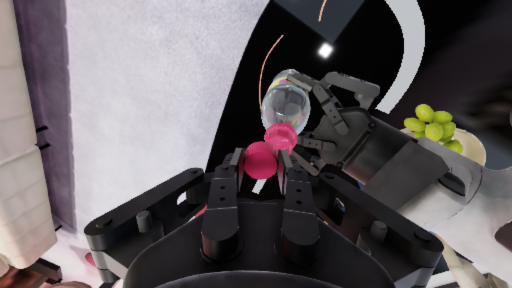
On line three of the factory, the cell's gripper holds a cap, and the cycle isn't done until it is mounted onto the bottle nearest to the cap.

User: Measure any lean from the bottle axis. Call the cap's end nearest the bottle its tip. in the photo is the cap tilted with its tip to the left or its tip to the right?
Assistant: left

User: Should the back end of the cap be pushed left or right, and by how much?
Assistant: Left, 7°

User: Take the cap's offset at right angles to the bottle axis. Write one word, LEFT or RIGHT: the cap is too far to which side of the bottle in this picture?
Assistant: LEFT

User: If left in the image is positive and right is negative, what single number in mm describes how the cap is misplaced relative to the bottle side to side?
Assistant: +14.1 mm

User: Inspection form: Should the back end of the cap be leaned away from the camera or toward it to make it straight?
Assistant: The back end should be leaned 7° away from the camera.

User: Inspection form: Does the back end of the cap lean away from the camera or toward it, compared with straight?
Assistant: The back end leans 7° toward the camera.

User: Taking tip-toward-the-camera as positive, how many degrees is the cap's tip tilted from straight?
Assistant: -7 degrees

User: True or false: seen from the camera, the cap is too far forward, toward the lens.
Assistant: False

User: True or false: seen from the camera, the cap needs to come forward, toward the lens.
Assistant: True
